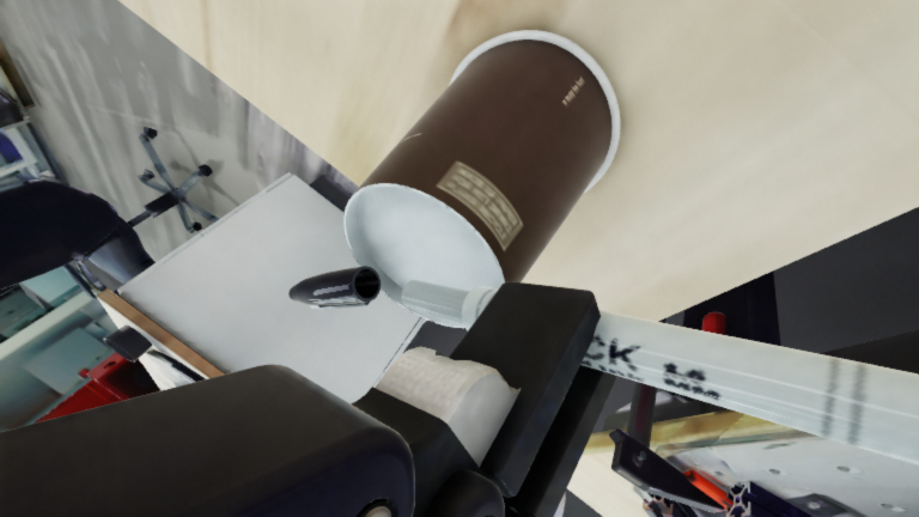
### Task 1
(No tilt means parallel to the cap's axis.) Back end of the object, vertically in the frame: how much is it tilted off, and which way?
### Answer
12°, down
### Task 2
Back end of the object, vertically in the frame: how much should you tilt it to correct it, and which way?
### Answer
12°, up
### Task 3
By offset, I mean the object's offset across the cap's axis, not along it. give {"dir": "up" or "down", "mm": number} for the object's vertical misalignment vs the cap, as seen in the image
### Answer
{"dir": "down", "mm": 5.1}
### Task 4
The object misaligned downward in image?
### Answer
Yes
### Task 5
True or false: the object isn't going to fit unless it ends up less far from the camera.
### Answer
False
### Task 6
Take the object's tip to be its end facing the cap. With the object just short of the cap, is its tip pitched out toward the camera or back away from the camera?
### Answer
Back away from the camera
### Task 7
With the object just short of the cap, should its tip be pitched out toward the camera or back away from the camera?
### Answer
Out toward the camera
